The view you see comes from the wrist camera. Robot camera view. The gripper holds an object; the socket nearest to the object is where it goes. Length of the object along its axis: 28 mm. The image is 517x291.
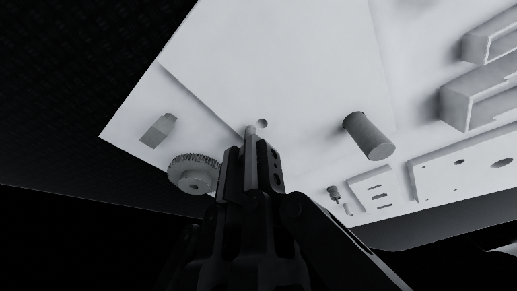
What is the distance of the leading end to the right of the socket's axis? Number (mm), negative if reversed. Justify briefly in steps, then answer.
Leading end at [250, 128], socket at [261, 123]
Gap along the axis ≈ 5.5 mm
Pushed straight in, it lands at [250, 124]
Its miss has a component of 11.1 px to the left
Scale that way ≈ 1.27 px/mm
Offset = 11.1 / 1.27 = 8.7 mm
So: -8.7
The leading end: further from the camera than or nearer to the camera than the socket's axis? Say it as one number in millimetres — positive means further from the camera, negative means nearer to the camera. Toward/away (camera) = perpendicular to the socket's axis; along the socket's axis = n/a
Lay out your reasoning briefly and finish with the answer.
Leading end at [250, 128], socket at [261, 123]
Gap along the axis ≈ 5.5 mm
Pushed straight in, it lands at [250, 124]
Its miss has a component of 1.0 px further from the camera
Scale that way ≈ 1.07 px/mm
Offset = 1.0 / 1.07 = 0.9 mm
So: 0.9
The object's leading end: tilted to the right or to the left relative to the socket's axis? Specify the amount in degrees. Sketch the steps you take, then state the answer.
Leading end at [250, 128]
10 mm back along its center line: [249, 138]
If it were straight, that would be at [250, 137]
The difference has a component of 0.5 px to the left
At about 1.39 px/mm, that's 0.5 / 1.39 = 0.4 mm
Its rear end leans asin(0.4 / 10) = 2° that way, so its leading end points to the right
So: right, 2°
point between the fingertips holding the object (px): [248, 156]
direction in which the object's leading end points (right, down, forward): [0.03, -0.78, 0.63]
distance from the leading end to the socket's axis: 8.8 mm
